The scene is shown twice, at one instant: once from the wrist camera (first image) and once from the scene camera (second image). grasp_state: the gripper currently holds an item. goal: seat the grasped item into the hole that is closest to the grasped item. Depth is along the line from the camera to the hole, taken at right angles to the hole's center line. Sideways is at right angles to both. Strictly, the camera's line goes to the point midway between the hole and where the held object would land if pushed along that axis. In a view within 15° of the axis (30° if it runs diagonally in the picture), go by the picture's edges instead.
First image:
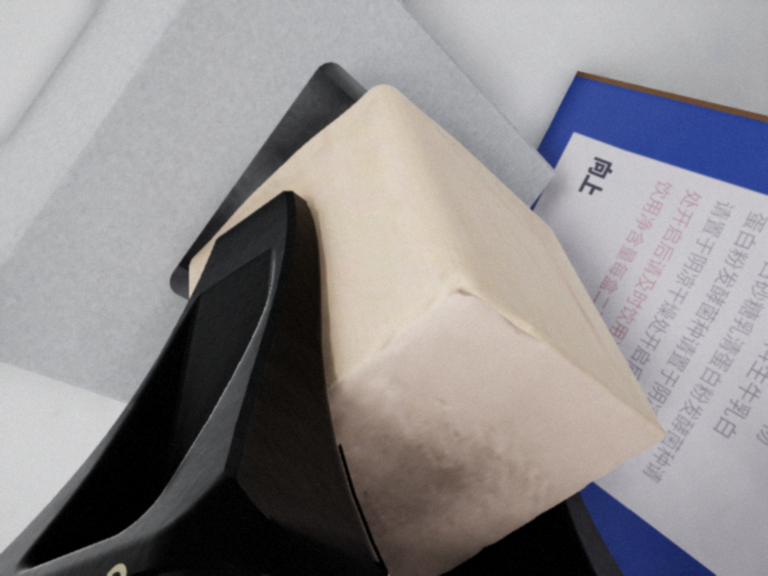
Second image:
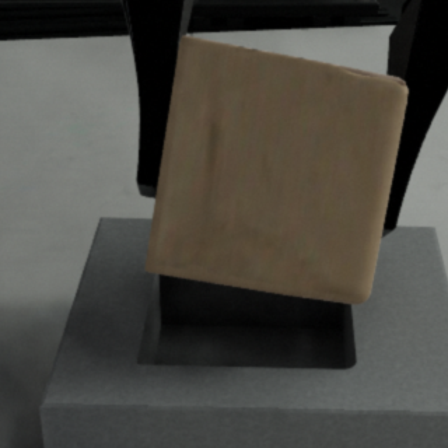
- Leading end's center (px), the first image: (374, 243)
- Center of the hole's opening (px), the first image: (335, 234)
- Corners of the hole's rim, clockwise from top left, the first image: (327, 54), (476, 191), (342, 373), (162, 287)
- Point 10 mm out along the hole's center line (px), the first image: (358, 252)
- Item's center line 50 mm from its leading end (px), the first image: (426, 423)
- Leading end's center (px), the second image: (255, 275)
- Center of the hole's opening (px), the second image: (250, 309)
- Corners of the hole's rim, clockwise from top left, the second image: (158, 257), (347, 262), (357, 369), (136, 364)
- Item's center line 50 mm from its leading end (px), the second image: (285, 98)
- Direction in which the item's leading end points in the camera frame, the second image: [-0.18, 0.97, 0.16]
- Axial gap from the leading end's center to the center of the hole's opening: 13.8 mm
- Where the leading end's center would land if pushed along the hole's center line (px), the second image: (254, 316)
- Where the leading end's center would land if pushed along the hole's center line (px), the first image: (342, 218)

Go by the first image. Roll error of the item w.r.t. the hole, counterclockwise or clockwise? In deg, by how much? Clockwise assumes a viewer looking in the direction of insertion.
Counterclockwise, 1 degree

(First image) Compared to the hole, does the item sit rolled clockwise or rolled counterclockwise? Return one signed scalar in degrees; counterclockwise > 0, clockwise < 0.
1

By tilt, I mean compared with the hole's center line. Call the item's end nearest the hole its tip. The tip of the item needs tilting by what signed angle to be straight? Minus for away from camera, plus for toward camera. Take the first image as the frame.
+8°

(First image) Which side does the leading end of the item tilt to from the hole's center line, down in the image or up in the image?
Up

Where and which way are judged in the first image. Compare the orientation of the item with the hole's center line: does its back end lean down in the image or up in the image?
Down
